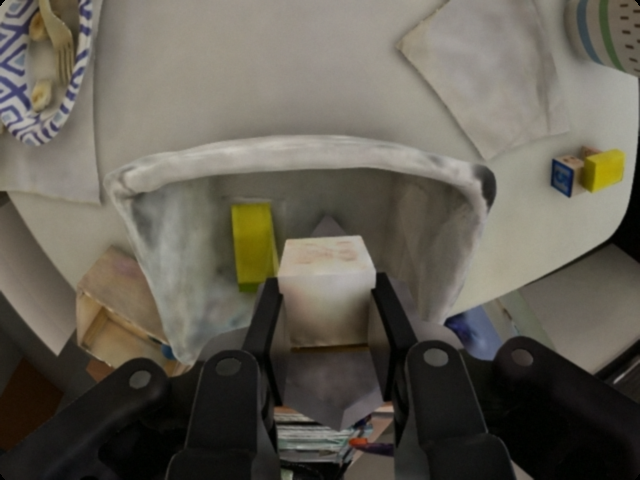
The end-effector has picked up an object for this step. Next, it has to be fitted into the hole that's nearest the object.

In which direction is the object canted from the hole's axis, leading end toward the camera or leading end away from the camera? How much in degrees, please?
11° toward
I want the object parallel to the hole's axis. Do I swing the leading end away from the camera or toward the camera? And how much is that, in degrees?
11° away
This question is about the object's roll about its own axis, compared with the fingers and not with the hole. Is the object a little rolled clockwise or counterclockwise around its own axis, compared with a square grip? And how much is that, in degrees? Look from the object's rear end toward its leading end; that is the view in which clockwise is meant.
0°
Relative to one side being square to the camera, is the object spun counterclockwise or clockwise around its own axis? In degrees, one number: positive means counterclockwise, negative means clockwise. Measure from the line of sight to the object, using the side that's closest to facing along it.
1
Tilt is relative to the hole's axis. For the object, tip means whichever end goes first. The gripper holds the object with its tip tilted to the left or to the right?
The tip is tilted to the right.
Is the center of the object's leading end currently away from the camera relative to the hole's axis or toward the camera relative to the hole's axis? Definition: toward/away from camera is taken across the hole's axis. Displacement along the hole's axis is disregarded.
toward
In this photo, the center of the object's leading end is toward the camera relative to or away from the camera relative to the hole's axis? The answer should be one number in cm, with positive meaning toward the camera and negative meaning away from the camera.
1.27
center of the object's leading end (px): (328, 320)
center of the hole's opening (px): (336, 316)
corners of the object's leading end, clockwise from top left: (293, 301), (360, 297), (371, 343), (288, 348)
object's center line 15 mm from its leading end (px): (326, 287)
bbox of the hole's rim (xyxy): [296, 289, 381, 348]
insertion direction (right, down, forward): [0.00, 0.84, 0.54]
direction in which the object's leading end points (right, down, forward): [0.05, 0.93, 0.37]
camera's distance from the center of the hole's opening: 12.2 cm
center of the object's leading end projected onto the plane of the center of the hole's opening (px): (327, 339)
